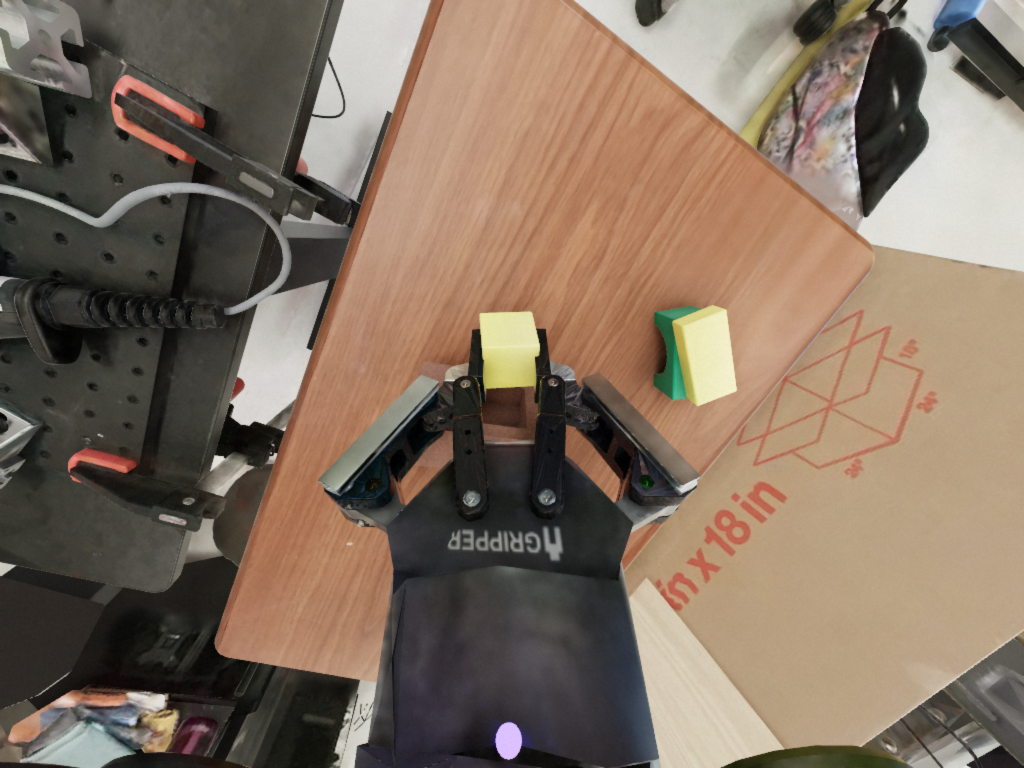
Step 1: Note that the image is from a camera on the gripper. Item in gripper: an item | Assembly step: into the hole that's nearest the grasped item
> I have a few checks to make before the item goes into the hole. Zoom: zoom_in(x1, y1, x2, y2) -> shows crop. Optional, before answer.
zoom_in(410, 340, 580, 510)
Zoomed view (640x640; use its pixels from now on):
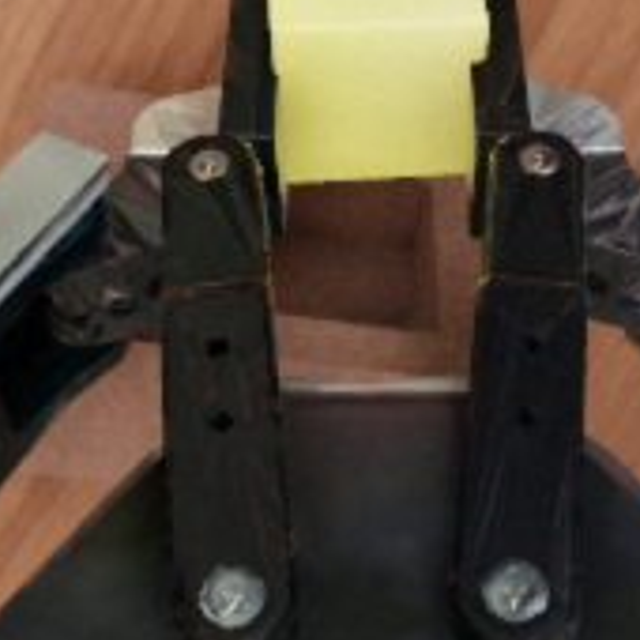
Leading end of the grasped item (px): (369, 110)
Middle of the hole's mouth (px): (340, 242)
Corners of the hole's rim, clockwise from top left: (248, 156), (431, 184), (441, 335), (235, 308)
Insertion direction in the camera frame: [-0.23, 0.70, 0.68]
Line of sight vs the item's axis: 46°
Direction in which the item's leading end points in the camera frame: [-0.03, 0.69, 0.72]
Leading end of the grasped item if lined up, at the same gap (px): (370, 142)
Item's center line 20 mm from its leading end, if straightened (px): (400, 7)
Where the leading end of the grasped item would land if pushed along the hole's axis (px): (339, 210)

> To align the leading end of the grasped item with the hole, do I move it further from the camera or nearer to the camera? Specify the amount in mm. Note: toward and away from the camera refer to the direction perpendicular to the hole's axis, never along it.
Nearer, 6.9 mm

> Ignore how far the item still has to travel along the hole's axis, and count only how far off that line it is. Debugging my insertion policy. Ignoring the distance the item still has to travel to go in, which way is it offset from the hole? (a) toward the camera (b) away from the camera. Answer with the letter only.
b

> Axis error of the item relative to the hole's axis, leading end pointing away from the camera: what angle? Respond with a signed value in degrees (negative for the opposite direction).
+4

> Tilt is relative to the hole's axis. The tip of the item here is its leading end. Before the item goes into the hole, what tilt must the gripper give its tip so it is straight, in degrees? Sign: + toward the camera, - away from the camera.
+4°

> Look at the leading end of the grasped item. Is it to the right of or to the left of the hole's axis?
Left

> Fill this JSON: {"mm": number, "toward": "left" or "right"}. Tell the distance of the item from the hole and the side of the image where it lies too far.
{"mm": 1.6, "toward": "left"}

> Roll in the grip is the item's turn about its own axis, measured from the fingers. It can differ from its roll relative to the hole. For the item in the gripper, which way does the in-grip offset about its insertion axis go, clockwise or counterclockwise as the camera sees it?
counterclockwise

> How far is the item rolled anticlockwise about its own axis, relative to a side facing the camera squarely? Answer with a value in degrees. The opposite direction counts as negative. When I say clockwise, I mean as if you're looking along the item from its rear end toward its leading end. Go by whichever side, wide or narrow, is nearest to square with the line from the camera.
+6
